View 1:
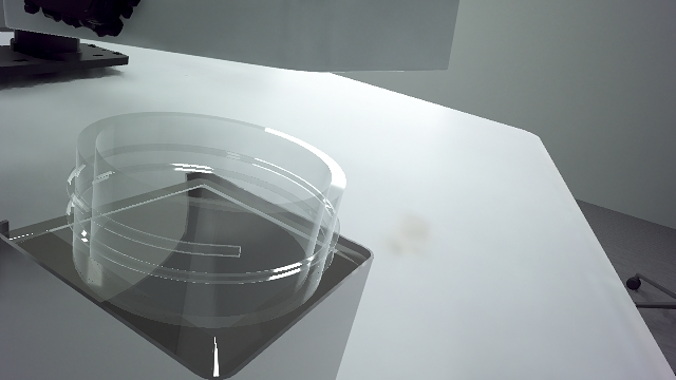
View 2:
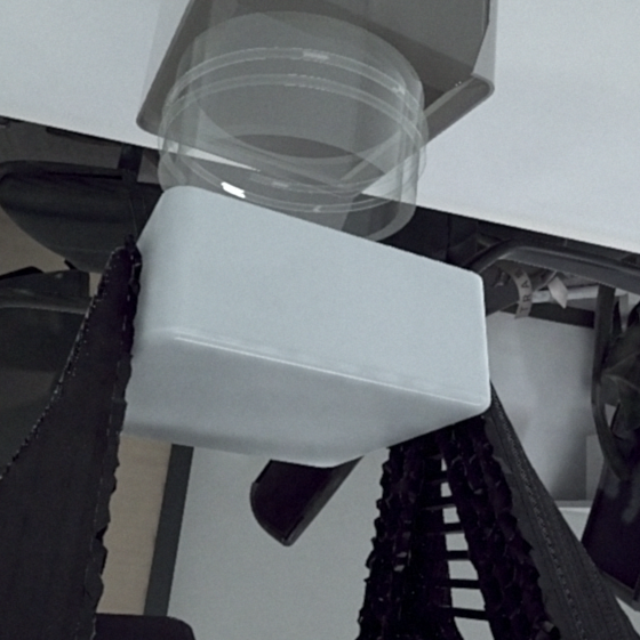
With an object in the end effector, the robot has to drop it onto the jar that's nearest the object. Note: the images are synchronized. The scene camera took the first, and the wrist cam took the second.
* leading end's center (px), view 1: (256, 51)
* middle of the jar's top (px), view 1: (222, 152)
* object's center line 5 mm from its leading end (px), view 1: (257, 23)
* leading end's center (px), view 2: (273, 301)
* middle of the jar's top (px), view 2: (286, 197)
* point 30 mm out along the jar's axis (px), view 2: (266, 339)
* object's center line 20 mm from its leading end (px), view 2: (266, 397)
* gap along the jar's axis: 21 mm
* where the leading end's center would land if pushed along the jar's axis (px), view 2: (286, 205)
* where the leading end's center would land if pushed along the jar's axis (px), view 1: (238, 156)
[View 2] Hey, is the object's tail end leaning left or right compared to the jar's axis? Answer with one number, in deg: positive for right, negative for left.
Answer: 3
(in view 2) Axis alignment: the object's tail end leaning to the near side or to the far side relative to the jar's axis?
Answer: near side
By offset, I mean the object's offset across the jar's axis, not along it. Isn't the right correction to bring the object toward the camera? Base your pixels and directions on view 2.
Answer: Yes
